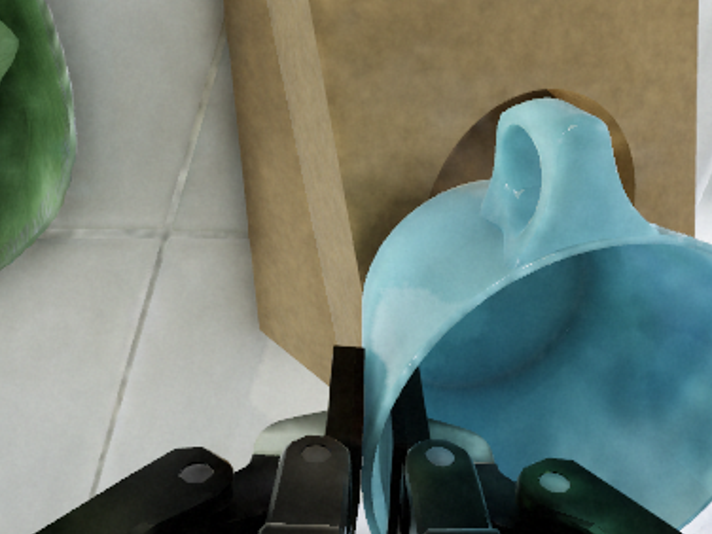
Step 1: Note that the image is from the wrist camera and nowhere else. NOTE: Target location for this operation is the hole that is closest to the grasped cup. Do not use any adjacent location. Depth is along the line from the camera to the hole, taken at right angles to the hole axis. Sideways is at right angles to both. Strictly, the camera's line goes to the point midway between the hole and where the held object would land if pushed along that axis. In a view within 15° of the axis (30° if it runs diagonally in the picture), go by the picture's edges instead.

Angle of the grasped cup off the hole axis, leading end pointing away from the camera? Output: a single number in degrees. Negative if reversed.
5
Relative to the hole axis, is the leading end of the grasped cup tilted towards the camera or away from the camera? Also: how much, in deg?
away, 5°
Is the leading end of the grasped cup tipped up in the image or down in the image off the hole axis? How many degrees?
up, 13°
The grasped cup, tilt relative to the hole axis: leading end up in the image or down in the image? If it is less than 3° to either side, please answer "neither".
up
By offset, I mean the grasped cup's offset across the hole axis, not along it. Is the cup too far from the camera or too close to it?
Too close to the camera, by 16 mm.
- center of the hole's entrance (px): (536,221)
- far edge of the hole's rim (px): (612,270)
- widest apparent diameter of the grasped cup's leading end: 237 px
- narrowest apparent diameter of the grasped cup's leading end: 184 px
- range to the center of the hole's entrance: 23.6 cm
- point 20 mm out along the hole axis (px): (579,243)
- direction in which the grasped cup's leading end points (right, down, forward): [-0.31, -0.44, 0.84]
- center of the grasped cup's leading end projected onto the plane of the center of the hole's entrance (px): (458,272)
